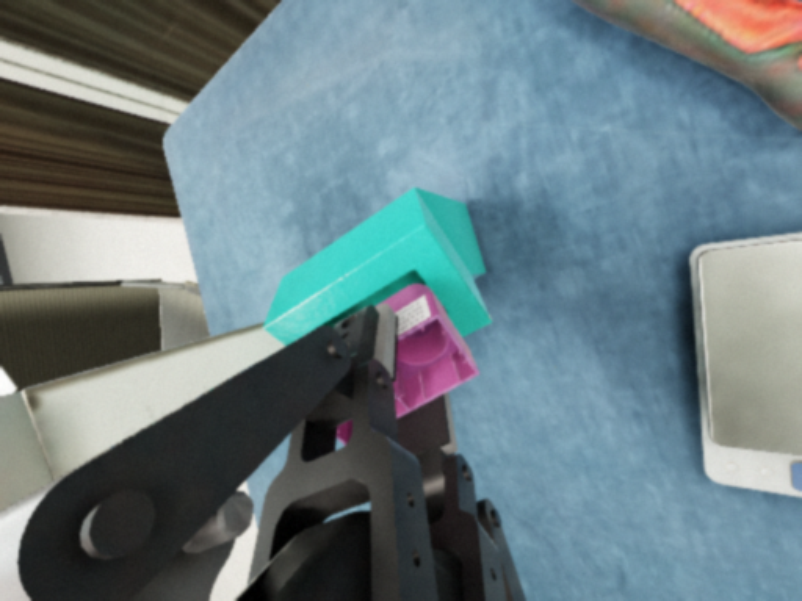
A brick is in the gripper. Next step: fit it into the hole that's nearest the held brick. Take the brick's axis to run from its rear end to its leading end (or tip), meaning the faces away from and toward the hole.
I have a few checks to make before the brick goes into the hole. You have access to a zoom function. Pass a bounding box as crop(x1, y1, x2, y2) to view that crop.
crop(280, 220, 530, 470)
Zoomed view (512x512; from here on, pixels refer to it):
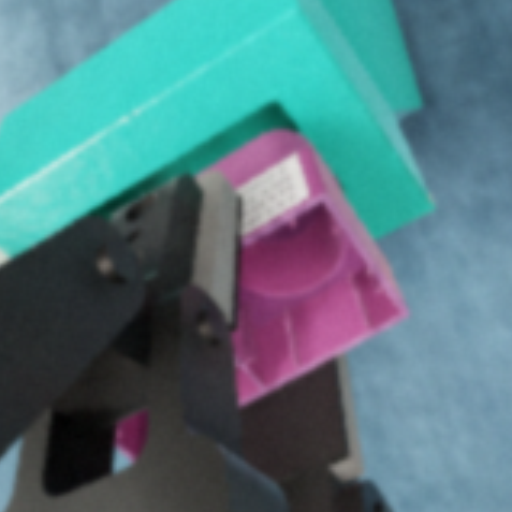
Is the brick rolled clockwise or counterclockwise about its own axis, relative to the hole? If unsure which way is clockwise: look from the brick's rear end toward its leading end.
clockwise
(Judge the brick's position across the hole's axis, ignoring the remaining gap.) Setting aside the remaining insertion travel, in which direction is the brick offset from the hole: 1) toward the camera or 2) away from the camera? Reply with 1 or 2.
1
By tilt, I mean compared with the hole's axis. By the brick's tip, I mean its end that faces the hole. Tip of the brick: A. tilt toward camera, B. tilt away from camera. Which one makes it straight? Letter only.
A
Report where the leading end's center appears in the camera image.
x=213, y=229
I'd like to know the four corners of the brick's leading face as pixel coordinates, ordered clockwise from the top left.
x=71, y=252, x=292, y=114, x=355, y=206, x=145, y=329
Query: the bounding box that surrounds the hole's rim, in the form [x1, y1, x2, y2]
[55, 98, 348, 304]
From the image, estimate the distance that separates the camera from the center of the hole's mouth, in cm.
16.9 cm
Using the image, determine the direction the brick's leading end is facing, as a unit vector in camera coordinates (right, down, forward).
[-0.08, -0.45, 0.89]
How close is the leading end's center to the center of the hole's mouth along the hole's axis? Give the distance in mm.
10.3 mm
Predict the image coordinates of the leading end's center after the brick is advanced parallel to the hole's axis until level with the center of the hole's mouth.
x=212, y=200
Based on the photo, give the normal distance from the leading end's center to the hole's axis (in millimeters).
4.4 mm
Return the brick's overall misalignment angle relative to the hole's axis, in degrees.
10°
